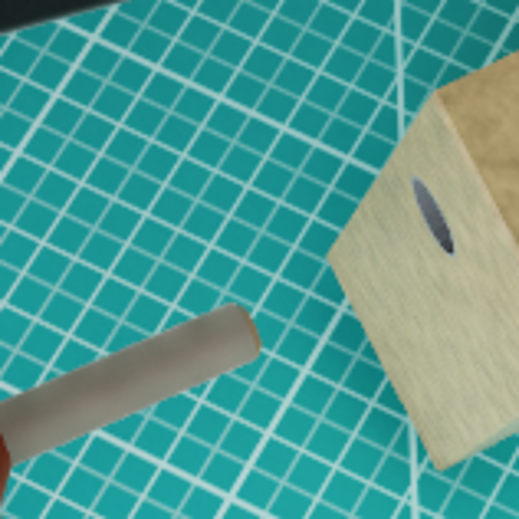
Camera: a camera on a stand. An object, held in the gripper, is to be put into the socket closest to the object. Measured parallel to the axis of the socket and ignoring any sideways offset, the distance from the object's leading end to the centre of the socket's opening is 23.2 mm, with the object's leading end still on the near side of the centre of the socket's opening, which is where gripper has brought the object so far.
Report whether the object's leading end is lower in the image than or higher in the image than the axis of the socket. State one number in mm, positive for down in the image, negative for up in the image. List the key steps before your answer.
Leading end at (251, 327), socket at (433, 216)
Gap along the axis ≈ 23.2 mm
Pushed straight in, it lands at (444, 231)
Its miss has a component of 18.0 px down in the image
Scale that way ≈ 9.35 px/mm
Offset = 18.0 / 9.35 = 1.9 mm
Final answer: 1.9
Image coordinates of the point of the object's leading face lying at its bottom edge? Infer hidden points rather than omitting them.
(263, 356)
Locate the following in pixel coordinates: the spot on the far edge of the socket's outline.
(425, 220)
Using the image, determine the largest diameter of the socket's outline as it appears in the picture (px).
84
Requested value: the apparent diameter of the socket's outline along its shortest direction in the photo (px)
18
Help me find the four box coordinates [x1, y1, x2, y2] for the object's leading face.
[237, 299, 264, 356]
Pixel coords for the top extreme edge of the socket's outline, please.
(414, 179)
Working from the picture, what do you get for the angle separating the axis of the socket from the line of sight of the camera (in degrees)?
78
